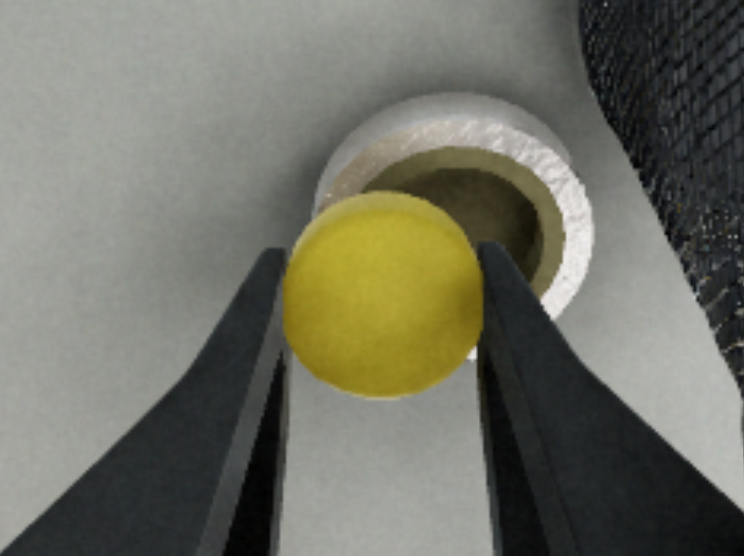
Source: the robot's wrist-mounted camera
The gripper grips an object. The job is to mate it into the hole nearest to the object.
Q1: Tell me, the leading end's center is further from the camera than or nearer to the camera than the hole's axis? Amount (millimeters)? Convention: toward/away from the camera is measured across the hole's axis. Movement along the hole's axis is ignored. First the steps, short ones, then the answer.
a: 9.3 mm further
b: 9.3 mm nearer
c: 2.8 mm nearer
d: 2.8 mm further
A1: Leading end at (382, 284), hole at (453, 249)
Gap along the axis ≈ 13.8 mm
Pushed straight in, it lands at (382, 240)
Its miss has a component of 14.5 px nearer to the camera
Scale that way ≈ 5.24 px/mm
Offset = 14.5 / 5.24 = 2.8 mm
Answer: c

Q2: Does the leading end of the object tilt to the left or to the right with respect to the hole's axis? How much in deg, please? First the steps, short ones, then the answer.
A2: Leading end at (382, 284)
10 mm back along its center line: (383, 304)
If it were straight, that would be at (382, 320)
The difference has a component of 1.8 px to the right
At about 7.13 px/mm, that's 1.8 / 7.13 = 0.3 mm
Its tail end leans asin(0.3 / 10) = 2° that way, so its leading end points to the left
Answer: 2° left

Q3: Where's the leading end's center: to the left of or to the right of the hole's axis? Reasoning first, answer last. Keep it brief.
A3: Leading end at (382, 284), hole at (453, 249)
Gap along the axis ≈ 13.8 mm
Pushed straight in, it lands at (382, 240)
Its miss has a component of 69.9 px to the left
Scale that way ≈ 6.11 px/mm
Offset = 69.9 / 6.11 = 11.4 mm
Answer: left

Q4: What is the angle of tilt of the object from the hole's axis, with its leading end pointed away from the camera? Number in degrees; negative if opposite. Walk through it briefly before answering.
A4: If it were straight, the object would be seen about 32° from end-on
It's seen about 17° from end-on
Its tail end leans 32 - 17 = 15° nearer to the camera, so its leading end points further from the camera
Answer: +15

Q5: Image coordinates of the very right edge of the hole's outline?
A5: (544, 240)

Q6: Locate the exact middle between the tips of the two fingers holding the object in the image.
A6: (382, 273)

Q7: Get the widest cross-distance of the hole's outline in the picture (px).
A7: 183

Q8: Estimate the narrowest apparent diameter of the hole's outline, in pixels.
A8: 156

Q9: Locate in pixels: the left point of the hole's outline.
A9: (361, 256)

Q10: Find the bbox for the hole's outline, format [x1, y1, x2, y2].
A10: [361, 167, 544, 324]

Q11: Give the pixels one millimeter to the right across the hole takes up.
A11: 6.1

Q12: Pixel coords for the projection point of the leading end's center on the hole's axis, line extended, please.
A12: (459, 293)
